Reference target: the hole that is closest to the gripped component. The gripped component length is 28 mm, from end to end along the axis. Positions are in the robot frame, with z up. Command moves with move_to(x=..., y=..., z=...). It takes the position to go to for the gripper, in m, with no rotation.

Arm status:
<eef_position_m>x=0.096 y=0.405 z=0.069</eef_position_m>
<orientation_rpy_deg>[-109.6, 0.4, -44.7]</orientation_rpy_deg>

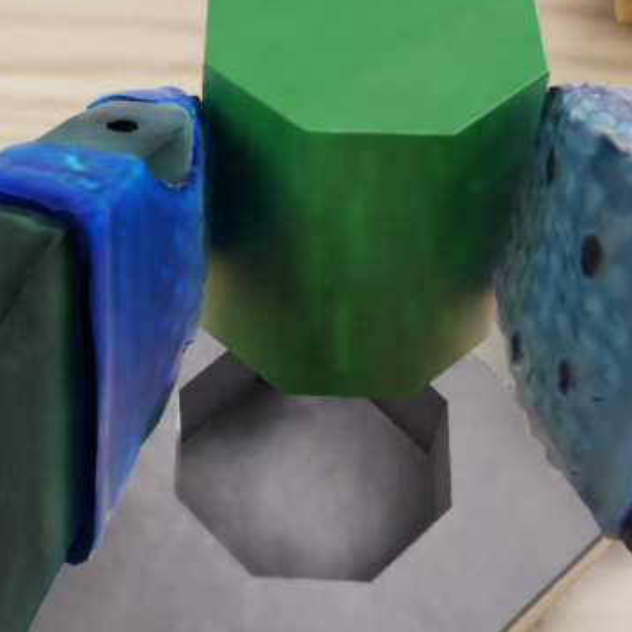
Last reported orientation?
[-109.6, 0.4, -44.7]
